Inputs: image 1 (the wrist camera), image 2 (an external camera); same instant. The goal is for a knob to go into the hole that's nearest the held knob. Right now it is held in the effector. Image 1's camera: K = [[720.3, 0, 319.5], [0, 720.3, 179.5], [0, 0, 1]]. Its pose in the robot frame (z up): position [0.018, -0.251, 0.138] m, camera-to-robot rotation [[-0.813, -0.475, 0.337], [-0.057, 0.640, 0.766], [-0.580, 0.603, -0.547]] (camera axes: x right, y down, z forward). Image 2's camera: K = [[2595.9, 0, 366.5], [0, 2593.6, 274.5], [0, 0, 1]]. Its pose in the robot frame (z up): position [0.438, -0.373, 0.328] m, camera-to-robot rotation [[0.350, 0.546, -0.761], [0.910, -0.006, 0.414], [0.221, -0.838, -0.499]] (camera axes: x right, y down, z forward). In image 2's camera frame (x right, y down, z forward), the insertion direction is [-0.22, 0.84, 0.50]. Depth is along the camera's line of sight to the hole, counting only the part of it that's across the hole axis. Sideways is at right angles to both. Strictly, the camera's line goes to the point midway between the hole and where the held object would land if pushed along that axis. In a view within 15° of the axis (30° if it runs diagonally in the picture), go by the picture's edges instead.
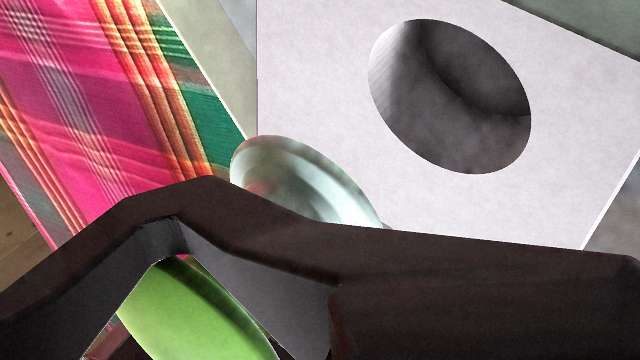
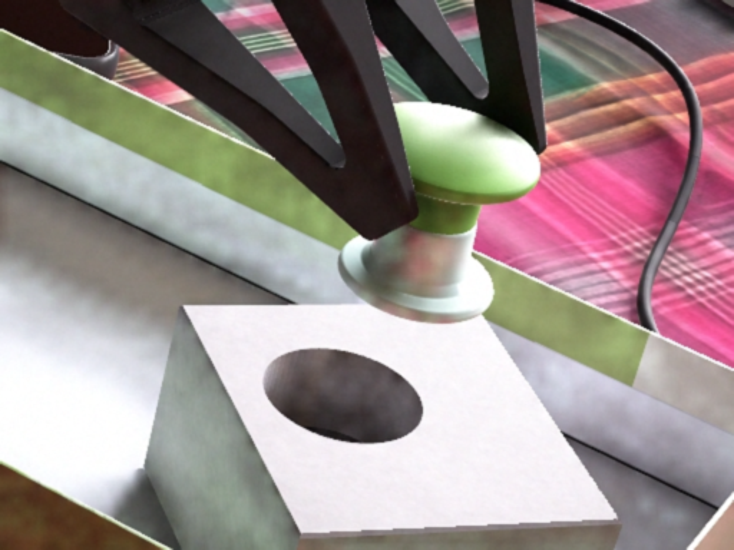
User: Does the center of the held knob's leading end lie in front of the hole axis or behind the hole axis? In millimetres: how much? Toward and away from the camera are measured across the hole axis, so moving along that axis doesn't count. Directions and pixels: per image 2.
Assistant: In front, 3.7 mm

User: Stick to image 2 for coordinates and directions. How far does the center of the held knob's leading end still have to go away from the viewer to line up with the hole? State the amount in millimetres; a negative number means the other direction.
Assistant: 3.7
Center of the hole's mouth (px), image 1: [444, 101]
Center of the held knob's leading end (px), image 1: [308, 208]
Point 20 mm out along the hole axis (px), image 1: [386, 166]
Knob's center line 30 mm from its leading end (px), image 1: [186, 340]
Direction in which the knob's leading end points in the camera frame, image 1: [0.57, -0.60, 0.55]
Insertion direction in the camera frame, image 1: [0.58, -0.60, 0.55]
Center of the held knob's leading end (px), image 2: [414, 281]
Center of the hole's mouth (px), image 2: [343, 394]
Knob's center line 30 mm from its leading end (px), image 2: [449, 148]
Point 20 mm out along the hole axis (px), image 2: [364, 312]
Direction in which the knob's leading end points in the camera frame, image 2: [-0.21, 0.84, 0.50]
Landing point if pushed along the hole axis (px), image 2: [377, 414]
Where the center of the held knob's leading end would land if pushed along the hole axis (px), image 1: [407, 104]
